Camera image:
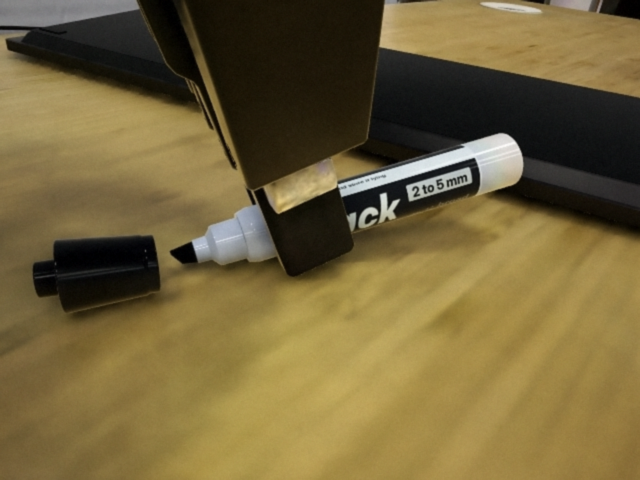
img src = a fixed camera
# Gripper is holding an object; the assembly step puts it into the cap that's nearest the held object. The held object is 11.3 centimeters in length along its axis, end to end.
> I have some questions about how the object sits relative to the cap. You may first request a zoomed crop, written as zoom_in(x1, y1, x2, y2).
zoom_in(110, 180, 290, 360)
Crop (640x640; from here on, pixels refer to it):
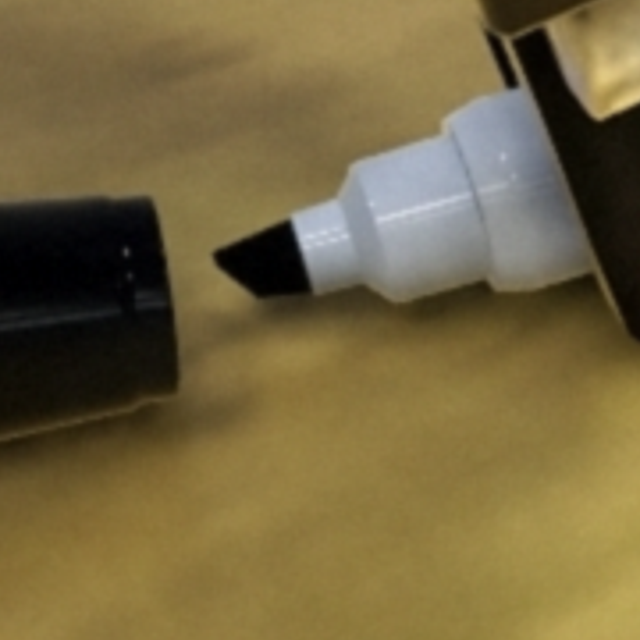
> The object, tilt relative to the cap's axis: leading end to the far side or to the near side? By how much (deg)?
7° to the far side
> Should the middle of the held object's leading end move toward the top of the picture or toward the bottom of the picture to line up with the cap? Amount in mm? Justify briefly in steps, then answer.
Leading end at [217, 271], cap at [165, 295]
Gap along the axis ≈ 4.7 mm
Pushed straight in, it lands at [155, 280]
Its miss has a component of 15.9 px toward the top of the picture
Scale that way ≈ 13.05 px/mm
Offset = 15.9 / 13.05 = 1.2 mm
=> 1.2 mm down
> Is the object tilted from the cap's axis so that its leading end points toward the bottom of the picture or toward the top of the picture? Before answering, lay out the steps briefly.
Leading end at [217, 271]
20 mm back along its center line: [457, 200]
If it were straight, that would be at [461, 237]
The difference has a component of 36.9 px toward the top of the picture
At about 11.97 px/mm, that's 36.9 / 11.97 = 3.1 mm
Its back end leans asin(3.1 / 20) = 9° that way, so its leading end points toward the bottom of the picture
=> Down
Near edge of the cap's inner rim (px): [171, 294]
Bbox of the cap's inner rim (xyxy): [152, 208, 179, 382]
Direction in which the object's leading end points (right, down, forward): [-0.93, 0.29, -0.24]
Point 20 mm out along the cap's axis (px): [432, 257]
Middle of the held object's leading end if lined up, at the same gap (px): [231, 285]
